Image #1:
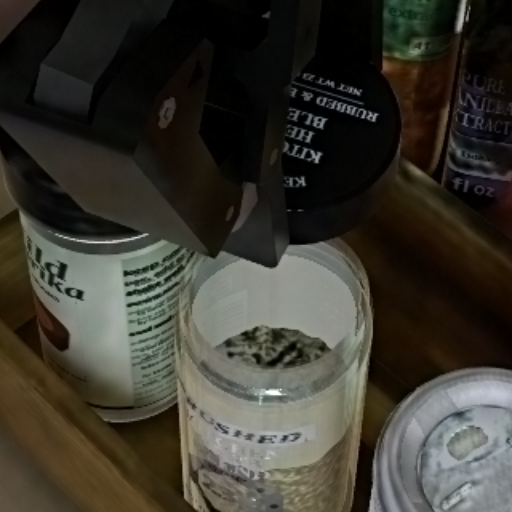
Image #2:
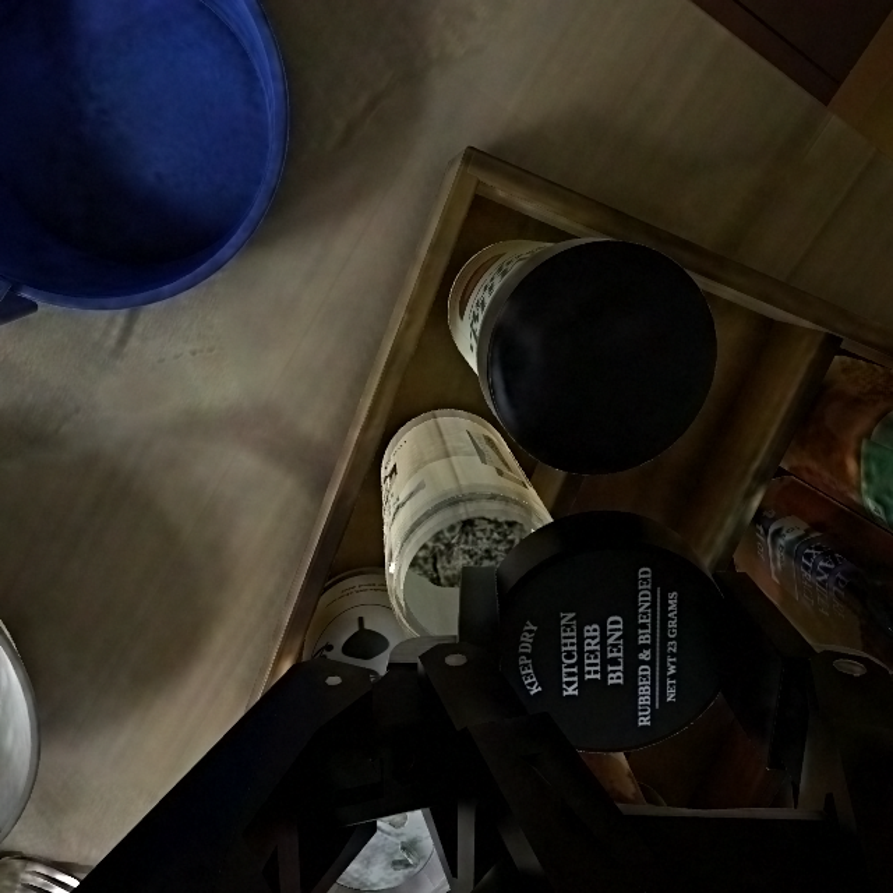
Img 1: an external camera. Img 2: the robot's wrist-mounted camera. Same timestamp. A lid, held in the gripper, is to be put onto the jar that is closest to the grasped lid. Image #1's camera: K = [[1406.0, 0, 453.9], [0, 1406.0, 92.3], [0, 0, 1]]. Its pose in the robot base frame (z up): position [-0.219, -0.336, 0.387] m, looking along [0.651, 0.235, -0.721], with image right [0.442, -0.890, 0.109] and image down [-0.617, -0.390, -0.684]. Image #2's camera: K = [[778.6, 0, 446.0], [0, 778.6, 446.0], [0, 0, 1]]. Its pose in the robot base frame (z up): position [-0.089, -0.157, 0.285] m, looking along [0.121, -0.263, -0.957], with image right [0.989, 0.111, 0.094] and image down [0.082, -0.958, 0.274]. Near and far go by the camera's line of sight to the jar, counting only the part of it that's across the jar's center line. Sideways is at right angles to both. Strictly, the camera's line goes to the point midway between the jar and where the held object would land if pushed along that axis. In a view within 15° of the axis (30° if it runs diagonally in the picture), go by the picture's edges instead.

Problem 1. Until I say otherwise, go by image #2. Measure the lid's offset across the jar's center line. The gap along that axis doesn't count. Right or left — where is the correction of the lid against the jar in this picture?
Left

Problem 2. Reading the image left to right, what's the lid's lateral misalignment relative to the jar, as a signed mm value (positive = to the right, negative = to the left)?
+22 mm
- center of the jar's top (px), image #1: [275, 292]
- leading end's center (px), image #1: [292, 153]
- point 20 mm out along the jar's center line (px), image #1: [276, 239]
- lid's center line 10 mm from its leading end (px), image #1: [293, 128]
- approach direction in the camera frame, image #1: [-0.11, 0.68, 0.72]
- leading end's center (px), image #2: [598, 615]
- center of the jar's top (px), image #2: [484, 593]
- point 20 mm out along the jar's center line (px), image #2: [497, 635]
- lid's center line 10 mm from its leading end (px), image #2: [606, 642]
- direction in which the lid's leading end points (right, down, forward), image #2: [0.02, -0.32, 0.95]
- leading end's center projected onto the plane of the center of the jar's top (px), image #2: [570, 567]
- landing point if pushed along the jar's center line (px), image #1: [289, 218]
